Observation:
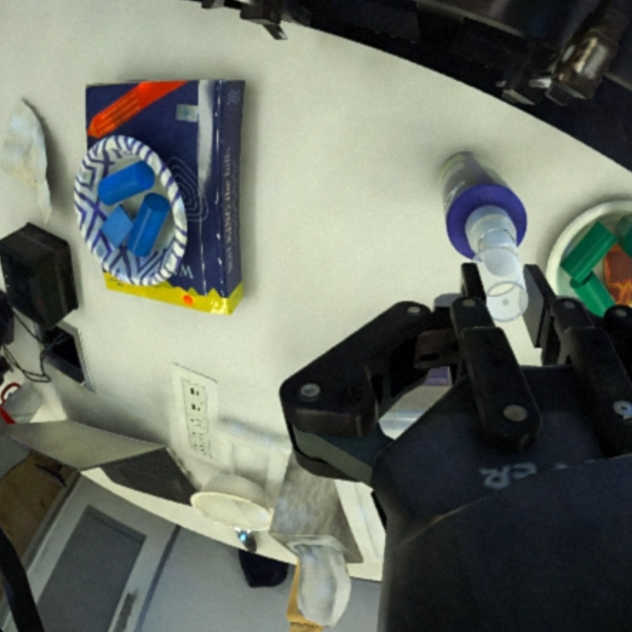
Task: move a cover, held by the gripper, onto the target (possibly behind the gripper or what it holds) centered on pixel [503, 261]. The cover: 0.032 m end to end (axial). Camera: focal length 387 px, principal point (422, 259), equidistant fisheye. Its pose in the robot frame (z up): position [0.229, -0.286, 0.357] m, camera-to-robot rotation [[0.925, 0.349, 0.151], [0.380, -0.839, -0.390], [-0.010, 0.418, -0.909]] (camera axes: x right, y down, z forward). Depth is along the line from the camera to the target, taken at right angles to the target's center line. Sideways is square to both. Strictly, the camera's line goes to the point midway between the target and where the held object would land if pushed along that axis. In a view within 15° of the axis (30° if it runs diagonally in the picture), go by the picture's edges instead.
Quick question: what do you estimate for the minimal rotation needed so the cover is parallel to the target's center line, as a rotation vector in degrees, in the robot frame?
[3, 2, 0]
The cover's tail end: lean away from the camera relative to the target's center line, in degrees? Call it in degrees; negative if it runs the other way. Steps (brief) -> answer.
Leading end at (494, 271)
30 mm back along its center line: (505, 300)
If it were straight, that would be at (506, 304)
The difference has a component of 3.8 px towards the camera
At about 2.05 px/mm, that's 3.8 / 2.05 = 1.9 mm
Its tail end leans asin(1.9 / 30) = 4° that way, so its leading end points away from the camera
Answer: -4
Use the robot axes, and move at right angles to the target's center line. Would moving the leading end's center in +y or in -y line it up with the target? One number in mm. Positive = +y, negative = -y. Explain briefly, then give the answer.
Move right ≈ 5.7 mm, along [0.69, 0.72, 0.00]
Move away from the camera ≈ -1.5 mm, along [0.72, -0.69, 0.00]
y: 5.7 × 0.72 + -1.5 × -0.69 = 5.1 mm
Answer: 5.1
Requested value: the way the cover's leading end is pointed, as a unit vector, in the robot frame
[0.04, -0.05, -1.00]
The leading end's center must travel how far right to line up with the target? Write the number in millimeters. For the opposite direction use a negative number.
5.7
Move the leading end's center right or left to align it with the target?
Right
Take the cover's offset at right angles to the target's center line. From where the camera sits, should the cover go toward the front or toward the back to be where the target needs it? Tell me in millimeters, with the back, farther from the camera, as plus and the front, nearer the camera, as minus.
-1.5 mm
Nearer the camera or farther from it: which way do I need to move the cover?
Nearer the camera.
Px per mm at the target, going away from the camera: 1.8
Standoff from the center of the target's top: 4.3 mm
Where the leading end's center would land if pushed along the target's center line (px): (493, 267)
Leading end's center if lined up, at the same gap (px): (504, 264)
